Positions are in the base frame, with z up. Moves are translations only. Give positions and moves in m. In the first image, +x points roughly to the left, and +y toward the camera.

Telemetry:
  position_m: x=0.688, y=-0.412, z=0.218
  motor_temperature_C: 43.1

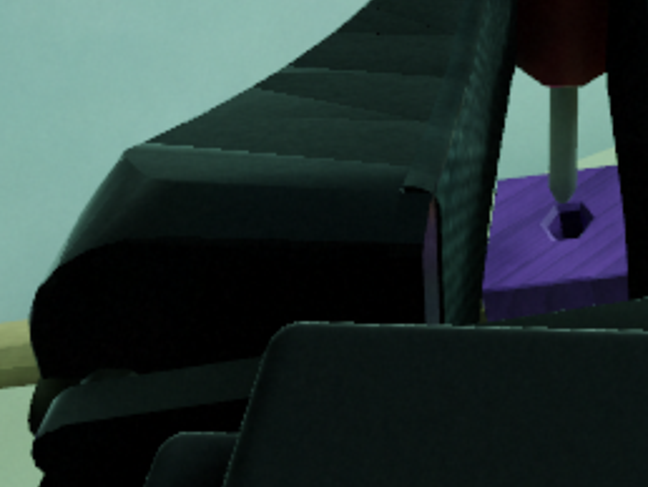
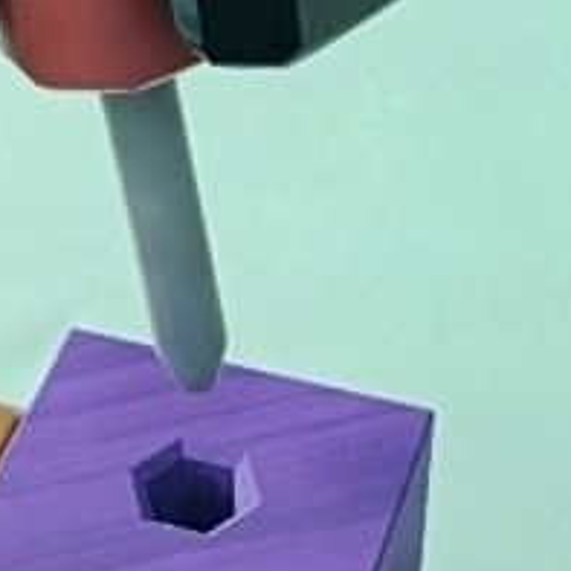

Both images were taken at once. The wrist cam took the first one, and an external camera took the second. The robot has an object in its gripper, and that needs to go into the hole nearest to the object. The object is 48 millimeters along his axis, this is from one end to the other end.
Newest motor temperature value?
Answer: 43.1 C

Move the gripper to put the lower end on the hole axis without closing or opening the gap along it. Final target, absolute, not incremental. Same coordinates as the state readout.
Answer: x=0.688, y=-0.415, z=0.218
